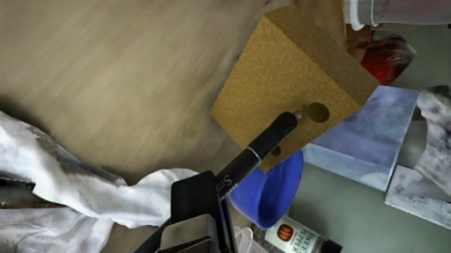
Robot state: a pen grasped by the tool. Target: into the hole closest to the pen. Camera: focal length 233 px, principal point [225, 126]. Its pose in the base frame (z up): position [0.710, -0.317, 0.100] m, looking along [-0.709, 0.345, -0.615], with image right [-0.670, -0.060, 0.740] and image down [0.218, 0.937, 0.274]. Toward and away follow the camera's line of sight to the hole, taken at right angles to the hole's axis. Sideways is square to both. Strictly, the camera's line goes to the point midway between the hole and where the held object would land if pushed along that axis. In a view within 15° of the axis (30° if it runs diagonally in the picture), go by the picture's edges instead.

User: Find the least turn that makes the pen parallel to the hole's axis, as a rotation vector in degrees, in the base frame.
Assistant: [3, -9, -14]
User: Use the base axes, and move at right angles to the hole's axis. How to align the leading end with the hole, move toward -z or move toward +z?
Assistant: +z
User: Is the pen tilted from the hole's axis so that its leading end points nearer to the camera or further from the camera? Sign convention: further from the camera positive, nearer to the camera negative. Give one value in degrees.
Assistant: -16.3
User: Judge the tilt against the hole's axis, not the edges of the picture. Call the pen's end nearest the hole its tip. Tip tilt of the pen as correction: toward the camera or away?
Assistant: As correction, the tip should be tilted 16.3° away from the camera.
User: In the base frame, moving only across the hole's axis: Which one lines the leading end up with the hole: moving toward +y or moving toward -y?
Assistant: +y
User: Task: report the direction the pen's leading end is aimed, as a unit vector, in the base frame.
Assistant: [-0.85, -0.50, 0.15]
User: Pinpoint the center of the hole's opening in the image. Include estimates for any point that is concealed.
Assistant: [317, 112]
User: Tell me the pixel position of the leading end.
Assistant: [305, 104]
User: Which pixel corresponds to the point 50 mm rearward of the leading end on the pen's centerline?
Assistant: [247, 159]
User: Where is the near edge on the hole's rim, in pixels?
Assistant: [325, 105]
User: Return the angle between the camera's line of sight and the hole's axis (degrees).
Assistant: 36.0°
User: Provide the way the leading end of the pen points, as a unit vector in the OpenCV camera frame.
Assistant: [0.72, -0.61, 0.34]
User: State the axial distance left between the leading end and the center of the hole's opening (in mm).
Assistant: 5 mm
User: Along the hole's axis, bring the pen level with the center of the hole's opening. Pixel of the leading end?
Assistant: [309, 101]
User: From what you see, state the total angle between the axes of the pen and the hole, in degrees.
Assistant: 16.3°
